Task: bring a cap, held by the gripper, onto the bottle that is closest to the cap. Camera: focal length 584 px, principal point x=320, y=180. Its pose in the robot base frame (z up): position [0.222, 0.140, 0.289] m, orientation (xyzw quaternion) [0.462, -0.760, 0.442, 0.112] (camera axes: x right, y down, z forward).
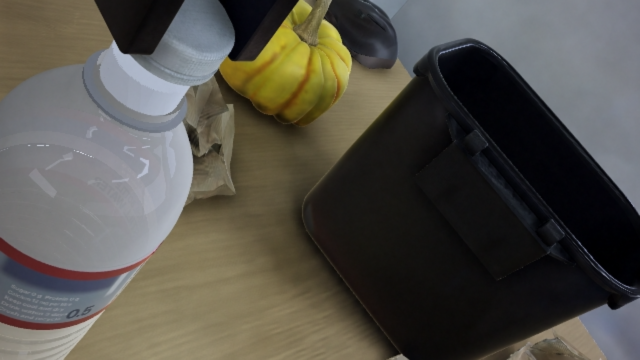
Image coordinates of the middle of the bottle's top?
x=154, y=60

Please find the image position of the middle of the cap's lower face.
x=167, y=40

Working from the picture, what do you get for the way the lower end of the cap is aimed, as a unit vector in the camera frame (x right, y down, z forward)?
[-0.63, 0.48, 0.61]

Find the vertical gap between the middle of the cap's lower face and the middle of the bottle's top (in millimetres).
7.5 mm

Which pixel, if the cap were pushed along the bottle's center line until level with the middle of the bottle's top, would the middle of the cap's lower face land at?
x=155, y=61

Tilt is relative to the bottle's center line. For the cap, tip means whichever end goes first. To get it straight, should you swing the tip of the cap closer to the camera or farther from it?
closer

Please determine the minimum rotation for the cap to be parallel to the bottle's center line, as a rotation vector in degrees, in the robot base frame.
[1, 6, 0]

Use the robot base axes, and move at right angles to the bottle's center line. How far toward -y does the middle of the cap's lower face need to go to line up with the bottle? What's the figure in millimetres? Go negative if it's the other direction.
-0.3

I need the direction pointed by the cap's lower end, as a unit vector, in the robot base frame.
[0.10, -0.01, -0.99]
